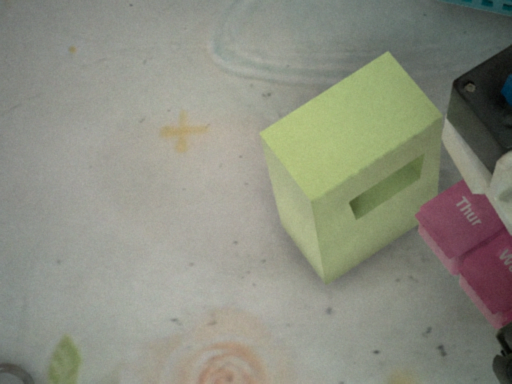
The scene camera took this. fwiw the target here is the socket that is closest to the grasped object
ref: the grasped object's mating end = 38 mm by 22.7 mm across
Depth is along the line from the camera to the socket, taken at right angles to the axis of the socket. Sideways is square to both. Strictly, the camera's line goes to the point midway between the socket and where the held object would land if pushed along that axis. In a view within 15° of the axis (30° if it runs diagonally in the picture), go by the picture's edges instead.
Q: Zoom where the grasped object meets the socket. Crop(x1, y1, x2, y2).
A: crop(270, 70, 510, 310)
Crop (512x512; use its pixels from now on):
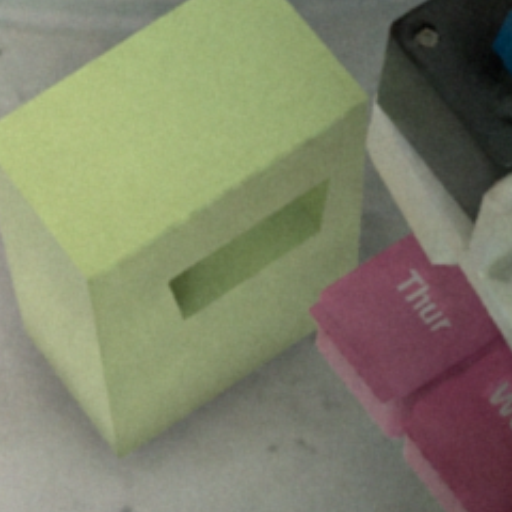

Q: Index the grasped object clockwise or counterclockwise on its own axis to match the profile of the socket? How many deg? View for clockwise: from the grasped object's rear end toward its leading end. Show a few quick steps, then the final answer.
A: Across its leading end, its midline runs from (313,317) to (444,232)
Matched to the socket, that would run from (313,318) to (445,231)
So it's rolled about 1° clockwise
Final answer: 1° counterclockwise

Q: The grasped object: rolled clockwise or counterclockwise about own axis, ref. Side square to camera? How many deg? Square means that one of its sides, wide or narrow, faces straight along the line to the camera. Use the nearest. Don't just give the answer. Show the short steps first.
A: Across its leading end, its midline runs from (313,317) to (444,232)
Square to the camera, that would run from (315,325) to (443,222)
So it's rolled about 18° clockwise
Final answer: 18° clockwise

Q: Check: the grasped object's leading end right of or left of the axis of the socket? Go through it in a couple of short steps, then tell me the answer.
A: Leading end at (379,274), socket at (250,252)
Gap along the axis ≈ 18.2 mm
Pushed straight in, it lands at (324,208)
Its miss has a component of 86.0 px right
Scale that way ≈ 4.99 px/mm
Offset = 86.0 / 4.99 = 17.2 mm
Final answer: right

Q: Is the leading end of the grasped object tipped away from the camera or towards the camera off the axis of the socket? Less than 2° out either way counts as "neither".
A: neither

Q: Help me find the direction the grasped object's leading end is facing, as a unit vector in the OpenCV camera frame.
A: [-0.54, -0.73, 0.42]

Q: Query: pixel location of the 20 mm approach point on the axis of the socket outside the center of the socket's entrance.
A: (309,327)

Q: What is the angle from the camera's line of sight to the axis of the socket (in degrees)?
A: 70

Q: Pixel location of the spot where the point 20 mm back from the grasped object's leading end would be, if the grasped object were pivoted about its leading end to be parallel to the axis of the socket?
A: (441,350)
